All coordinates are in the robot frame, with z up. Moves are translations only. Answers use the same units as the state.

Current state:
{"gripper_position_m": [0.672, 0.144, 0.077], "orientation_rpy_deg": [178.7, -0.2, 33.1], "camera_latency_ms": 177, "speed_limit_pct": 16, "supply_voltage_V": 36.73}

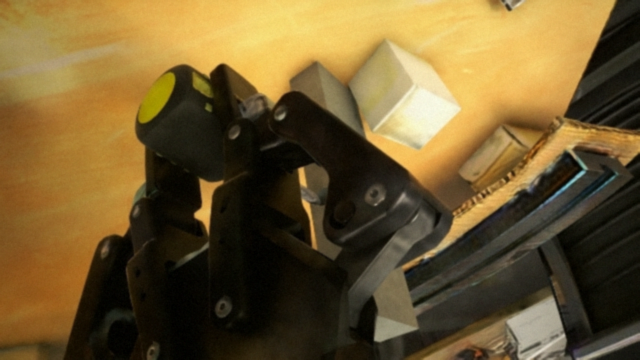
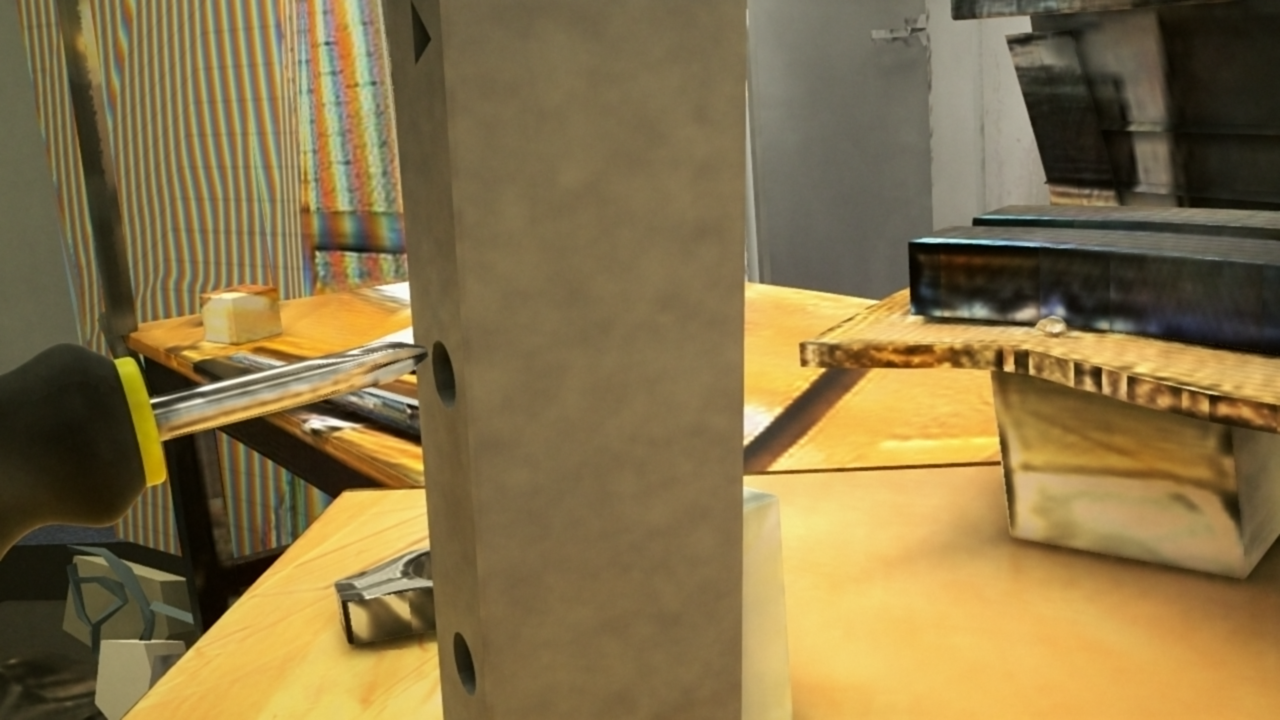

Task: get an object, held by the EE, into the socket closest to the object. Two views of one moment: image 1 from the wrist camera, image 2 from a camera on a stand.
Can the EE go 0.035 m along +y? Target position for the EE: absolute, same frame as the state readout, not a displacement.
[0.672, 0.179, 0.077]
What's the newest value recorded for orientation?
[178.7, -0.2, 33.1]
